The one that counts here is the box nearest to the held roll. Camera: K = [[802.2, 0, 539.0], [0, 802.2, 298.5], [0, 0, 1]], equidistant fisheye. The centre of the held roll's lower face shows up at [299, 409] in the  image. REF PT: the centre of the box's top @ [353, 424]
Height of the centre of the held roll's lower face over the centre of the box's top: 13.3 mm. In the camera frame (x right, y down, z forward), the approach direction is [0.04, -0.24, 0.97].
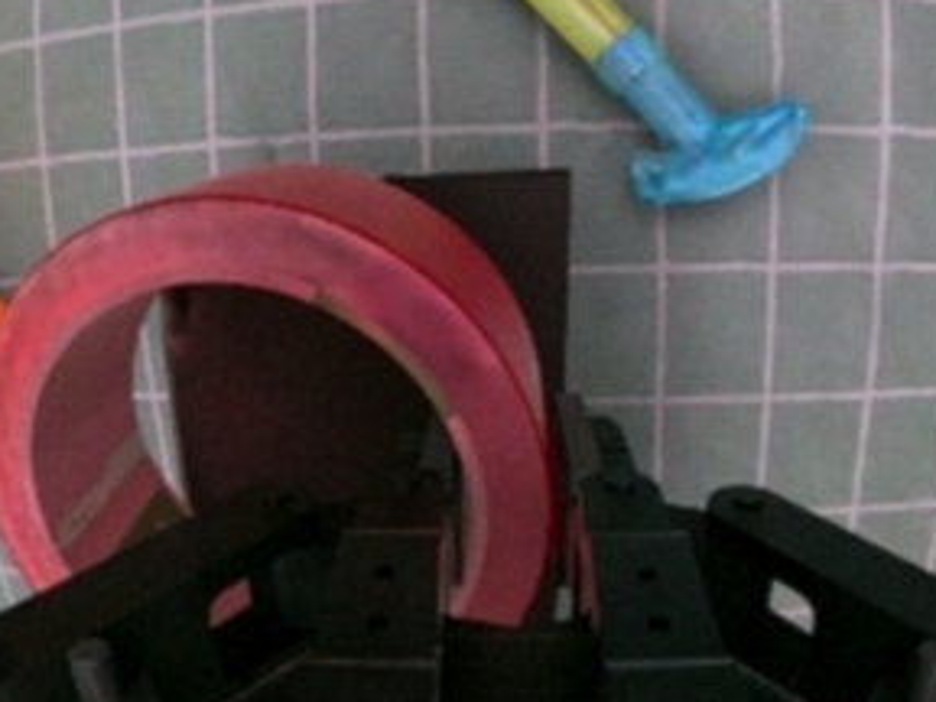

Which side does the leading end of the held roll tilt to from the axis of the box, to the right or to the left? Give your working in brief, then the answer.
Leading end at [299, 409]
30 mm back along its center line: [264, 475]
If it were straight, that would be at [248, 468]
The difference has a component of 14.7 px to the right
At about 4.97 px/mm, that's 14.7 / 4.97 = 3.0 mm
Its rear end leans asin(3.0 / 30) = 6° that way, so its leading end points to the left
Final answer: left

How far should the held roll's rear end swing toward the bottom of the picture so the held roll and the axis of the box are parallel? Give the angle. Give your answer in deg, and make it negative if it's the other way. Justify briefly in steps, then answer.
Leading end at [299, 409]
30 mm back along its center line: [264, 475]
If it were straight, that would be at [248, 468]
The difference has a component of 6.0 px toward the bottom of the picture
At about 4.93 px/mm, that's 6.0 / 4.93 = 1.2 mm
Its rear end leans asin(1.2 / 30) = 2° that way, so its leading end points toward the top of the picture
Final answer: -2

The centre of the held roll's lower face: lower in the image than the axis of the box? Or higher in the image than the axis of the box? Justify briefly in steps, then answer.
Leading end at [299, 409], box at [353, 424]
Gap along the axis ≈ 13.3 mm
Pushed straight on, it lands at [317, 388]
Its miss has a component of 35.0 px toward the top of the picture
Scale that way ≈ 4.02 px/mm
Offset = 35.0 / 4.02 = 8.7 mm
Final answer: higher

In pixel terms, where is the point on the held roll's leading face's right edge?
[544, 406]

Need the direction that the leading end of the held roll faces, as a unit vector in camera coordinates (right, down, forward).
[-0.06, -0.28, 0.96]

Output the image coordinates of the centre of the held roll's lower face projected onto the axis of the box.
[337, 447]
